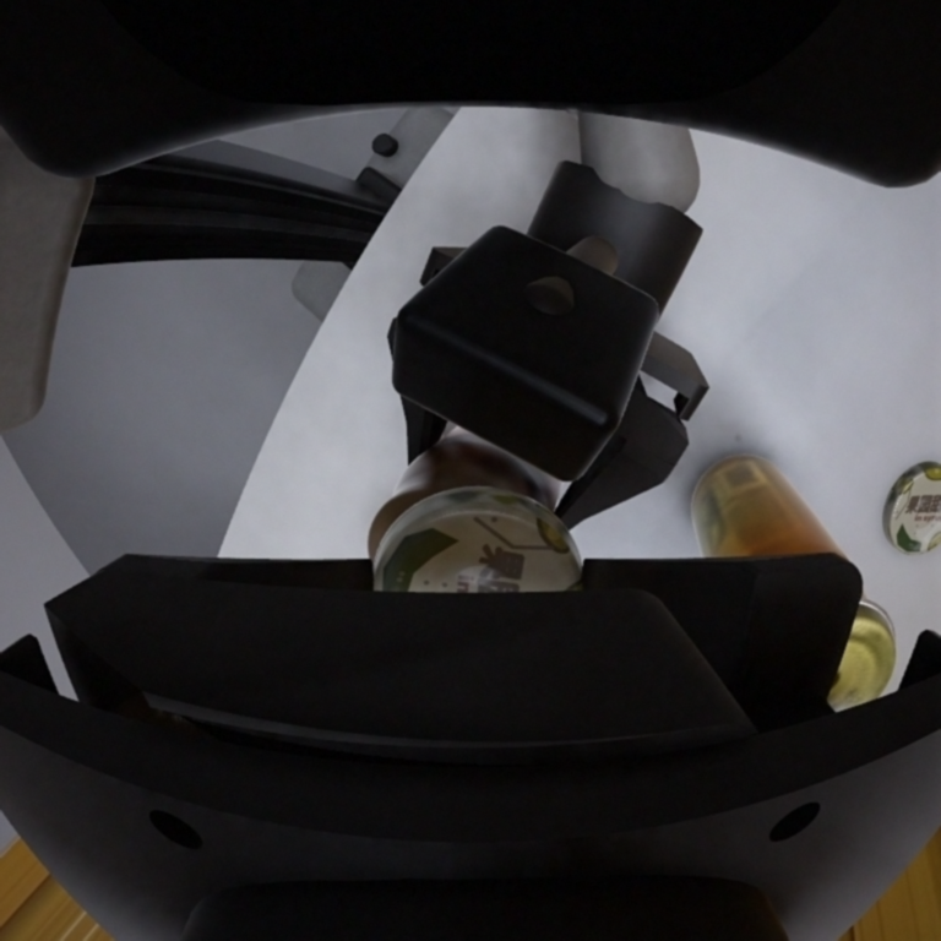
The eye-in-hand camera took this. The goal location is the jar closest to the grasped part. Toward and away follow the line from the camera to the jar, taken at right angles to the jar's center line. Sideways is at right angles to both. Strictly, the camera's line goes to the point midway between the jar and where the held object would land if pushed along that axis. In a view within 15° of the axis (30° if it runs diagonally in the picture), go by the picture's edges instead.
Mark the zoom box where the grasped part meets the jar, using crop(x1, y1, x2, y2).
crop(280, 310, 780, 810)
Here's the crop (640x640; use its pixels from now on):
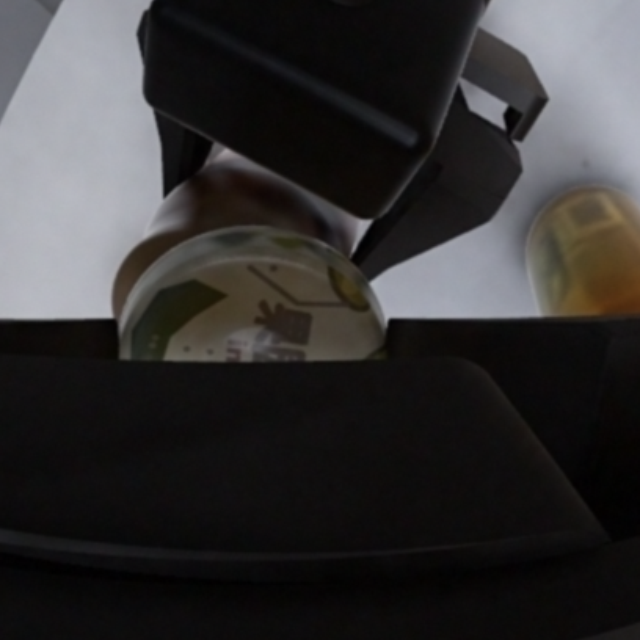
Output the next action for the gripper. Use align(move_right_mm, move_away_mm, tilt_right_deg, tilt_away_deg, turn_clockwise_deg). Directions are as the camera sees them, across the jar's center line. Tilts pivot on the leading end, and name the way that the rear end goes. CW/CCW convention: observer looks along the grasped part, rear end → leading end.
align(-14.1, 18.2, -12, 12, 0)
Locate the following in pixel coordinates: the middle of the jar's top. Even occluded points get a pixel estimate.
(195, 331)
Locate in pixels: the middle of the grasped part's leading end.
(252, 351)
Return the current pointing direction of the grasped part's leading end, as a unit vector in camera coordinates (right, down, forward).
[0.01, -0.29, 0.96]
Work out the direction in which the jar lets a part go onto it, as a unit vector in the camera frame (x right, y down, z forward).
[0.29, -0.34, 0.89]
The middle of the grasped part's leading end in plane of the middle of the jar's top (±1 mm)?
no
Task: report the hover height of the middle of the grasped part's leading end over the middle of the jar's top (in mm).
18.4
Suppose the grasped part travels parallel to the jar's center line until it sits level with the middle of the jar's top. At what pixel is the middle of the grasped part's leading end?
(273, 310)
